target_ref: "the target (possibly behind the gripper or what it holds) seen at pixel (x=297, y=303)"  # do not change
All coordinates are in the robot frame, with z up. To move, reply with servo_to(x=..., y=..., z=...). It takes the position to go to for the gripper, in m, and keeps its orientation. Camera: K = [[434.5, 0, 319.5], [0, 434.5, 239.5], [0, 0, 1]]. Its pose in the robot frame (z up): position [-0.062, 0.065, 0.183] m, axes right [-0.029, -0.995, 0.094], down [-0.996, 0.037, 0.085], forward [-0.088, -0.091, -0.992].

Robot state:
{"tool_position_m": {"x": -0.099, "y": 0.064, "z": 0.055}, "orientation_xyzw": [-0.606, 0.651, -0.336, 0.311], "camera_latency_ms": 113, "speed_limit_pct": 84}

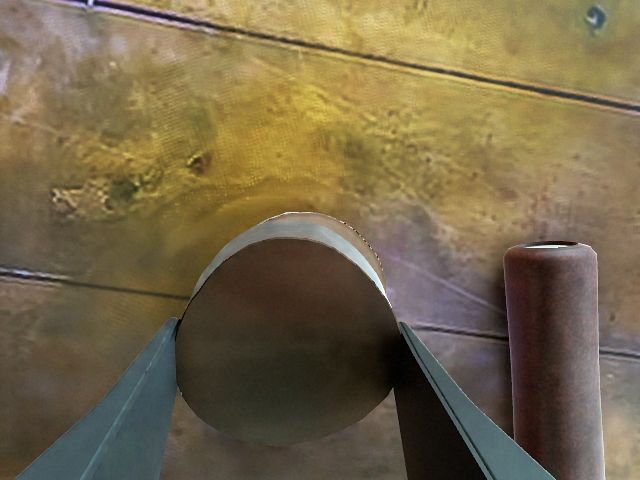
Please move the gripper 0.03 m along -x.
servo_to(x=-0.129, y=0.064, z=0.055)
